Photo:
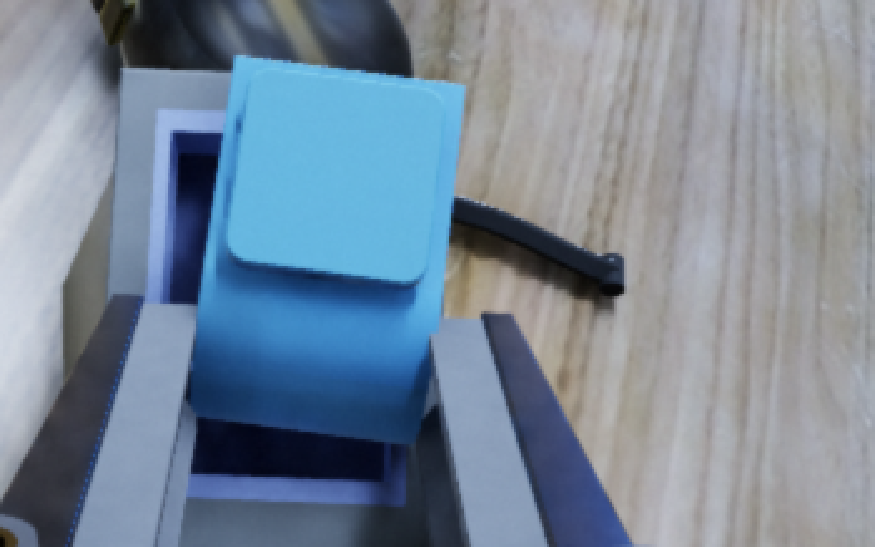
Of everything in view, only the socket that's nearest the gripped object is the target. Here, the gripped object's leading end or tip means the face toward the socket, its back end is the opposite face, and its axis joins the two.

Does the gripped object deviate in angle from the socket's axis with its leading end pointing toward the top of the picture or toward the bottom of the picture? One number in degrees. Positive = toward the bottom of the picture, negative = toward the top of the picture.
1
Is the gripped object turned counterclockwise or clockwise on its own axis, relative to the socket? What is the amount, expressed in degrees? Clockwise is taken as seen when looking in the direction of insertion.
clockwise, 5 degrees
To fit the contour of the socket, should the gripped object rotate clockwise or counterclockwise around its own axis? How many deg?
counterclockwise, 5 degrees
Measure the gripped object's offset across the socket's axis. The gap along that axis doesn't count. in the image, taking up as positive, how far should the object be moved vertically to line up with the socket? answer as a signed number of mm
-5.1 mm
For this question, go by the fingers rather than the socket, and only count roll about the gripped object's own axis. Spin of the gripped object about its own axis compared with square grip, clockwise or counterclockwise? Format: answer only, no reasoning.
clockwise
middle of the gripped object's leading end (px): [323, 266]
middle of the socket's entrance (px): [278, 302]
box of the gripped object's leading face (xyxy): [191, 96, 448, 445]
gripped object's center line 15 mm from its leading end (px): [326, 246]
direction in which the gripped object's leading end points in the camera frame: [-0.01, 0.22, 0.98]
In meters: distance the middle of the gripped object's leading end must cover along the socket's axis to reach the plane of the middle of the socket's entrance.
Unclear from nearly end-on: probably 0.0000 to 0.0130 m. A look from the side would settle it.
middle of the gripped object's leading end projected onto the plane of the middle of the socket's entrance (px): [322, 267]
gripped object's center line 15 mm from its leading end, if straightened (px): [326, 249]
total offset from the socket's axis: 0.0083 m
